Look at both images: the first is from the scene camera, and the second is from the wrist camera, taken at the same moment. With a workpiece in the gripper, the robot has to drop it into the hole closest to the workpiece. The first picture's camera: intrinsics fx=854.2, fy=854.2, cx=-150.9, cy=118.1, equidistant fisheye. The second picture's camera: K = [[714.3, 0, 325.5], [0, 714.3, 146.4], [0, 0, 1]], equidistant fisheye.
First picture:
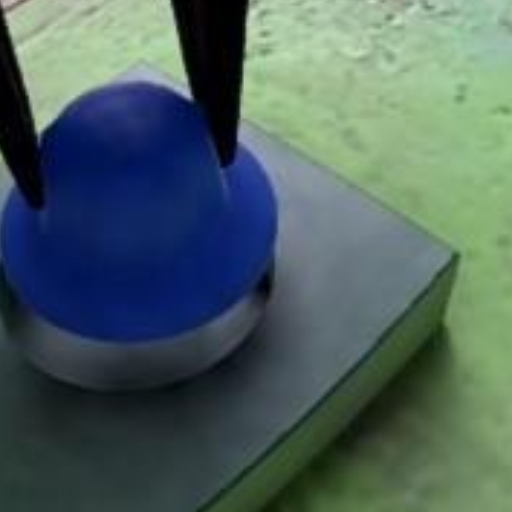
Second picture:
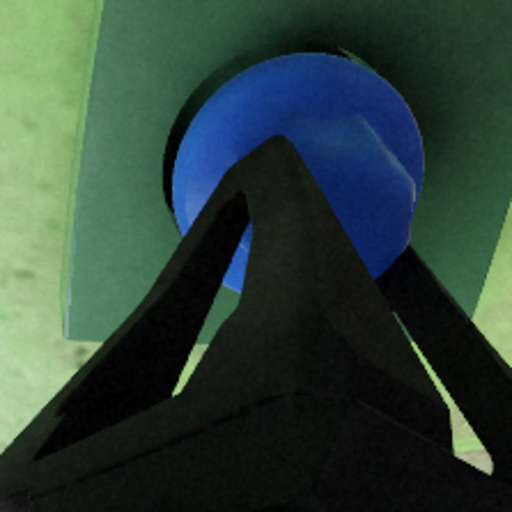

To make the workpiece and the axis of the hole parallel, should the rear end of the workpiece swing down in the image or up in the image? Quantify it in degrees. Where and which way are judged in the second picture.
Down, 0.9 degrees
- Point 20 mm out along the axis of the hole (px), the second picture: [321, 201]
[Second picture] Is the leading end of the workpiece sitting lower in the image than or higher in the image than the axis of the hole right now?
Higher
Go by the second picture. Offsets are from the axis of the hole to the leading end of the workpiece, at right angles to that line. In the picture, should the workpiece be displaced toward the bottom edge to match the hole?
Yes
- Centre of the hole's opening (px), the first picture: [132, 265]
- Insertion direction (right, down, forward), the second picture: [-0.36, -0.32, 0.87]
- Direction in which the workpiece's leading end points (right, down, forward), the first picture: [0.33, 0.74, 0.59]
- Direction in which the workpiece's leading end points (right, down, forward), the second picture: [-0.35, -0.31, 0.88]
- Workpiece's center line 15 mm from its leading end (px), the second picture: [326, 208]
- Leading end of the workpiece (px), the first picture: [137, 223]
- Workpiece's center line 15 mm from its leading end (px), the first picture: [129, 170]
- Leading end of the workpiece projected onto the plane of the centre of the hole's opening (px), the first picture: [144, 263]
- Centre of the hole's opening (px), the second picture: [290, 167]
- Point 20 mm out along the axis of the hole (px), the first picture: [120, 201]
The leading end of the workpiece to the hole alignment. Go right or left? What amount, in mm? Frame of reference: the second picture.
Right, 1.7 mm
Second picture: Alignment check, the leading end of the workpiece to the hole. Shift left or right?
Right
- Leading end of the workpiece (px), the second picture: [301, 181]
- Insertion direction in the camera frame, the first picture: [0.35, 0.73, 0.58]
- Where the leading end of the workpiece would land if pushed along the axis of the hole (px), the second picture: [283, 161]
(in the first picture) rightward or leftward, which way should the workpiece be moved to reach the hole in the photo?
leftward
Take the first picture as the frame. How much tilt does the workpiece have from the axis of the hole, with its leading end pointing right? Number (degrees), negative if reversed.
-1.2
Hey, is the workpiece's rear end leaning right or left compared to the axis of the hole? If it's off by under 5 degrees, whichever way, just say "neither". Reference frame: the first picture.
neither
